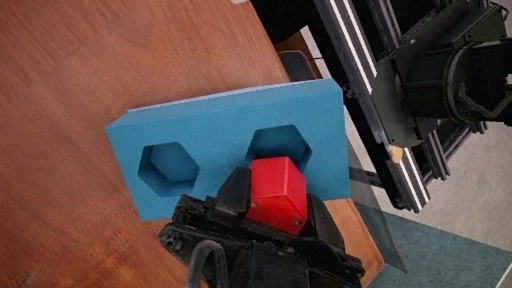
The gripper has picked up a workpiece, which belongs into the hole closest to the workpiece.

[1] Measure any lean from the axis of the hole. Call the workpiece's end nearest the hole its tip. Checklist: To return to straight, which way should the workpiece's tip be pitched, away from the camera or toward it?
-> The tip should be pitched 6° away from the camera.
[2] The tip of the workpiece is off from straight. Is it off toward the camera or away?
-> toward
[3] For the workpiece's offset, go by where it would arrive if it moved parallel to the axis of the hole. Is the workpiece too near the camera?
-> No
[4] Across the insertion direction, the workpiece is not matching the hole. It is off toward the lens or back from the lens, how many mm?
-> Back from the lens, 17.6 mm.
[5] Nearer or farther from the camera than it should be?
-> farther
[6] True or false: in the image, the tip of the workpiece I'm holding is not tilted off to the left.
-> True
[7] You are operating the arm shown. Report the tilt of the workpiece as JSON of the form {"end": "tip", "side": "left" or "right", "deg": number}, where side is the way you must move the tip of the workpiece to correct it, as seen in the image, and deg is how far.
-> {"end": "tip", "side": "left", "deg": 2}
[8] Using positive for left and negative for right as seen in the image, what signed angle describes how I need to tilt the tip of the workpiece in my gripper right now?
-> 2°
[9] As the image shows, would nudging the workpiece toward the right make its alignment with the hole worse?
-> No
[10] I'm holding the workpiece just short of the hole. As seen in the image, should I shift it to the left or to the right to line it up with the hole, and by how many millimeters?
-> To the right, 2.8 mm
